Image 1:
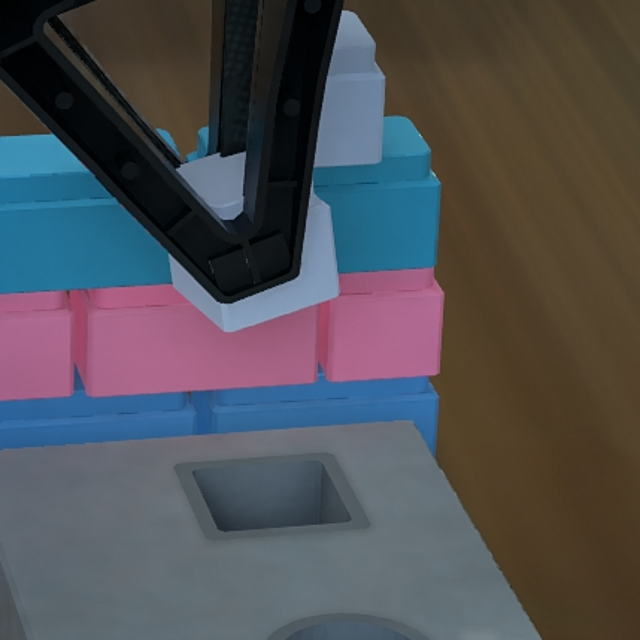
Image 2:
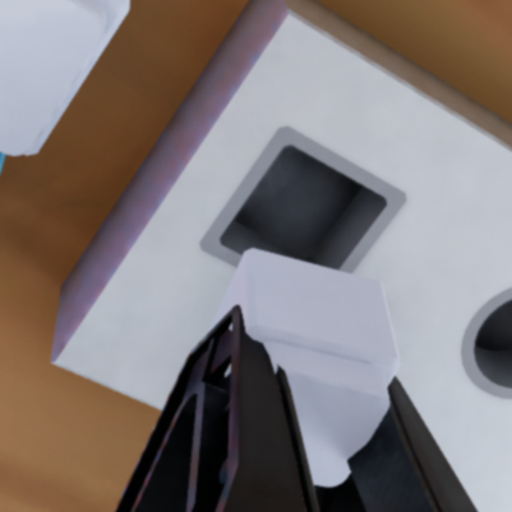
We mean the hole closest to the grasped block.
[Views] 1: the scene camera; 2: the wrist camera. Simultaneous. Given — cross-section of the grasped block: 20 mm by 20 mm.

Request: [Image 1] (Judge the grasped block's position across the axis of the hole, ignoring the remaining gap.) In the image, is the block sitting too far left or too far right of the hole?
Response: Left
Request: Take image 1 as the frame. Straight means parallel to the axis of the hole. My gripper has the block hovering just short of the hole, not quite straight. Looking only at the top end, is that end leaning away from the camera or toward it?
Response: Toward the camera.
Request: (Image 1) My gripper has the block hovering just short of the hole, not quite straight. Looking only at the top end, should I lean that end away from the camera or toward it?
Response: Away from the camera.
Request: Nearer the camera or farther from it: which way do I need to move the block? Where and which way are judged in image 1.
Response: Nearer the camera.
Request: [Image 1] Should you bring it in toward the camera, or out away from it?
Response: In toward the camera
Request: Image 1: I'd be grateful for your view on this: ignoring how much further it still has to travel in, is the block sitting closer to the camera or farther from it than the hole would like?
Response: farther
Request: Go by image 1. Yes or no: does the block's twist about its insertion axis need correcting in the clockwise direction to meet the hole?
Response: Yes
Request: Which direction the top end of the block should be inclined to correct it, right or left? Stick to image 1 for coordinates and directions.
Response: It should be inclined to the right.
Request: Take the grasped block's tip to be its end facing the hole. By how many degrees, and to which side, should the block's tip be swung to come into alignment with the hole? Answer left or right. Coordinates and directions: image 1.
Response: 8.3 degrees, left
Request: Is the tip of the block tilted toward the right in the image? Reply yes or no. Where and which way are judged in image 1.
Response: yes
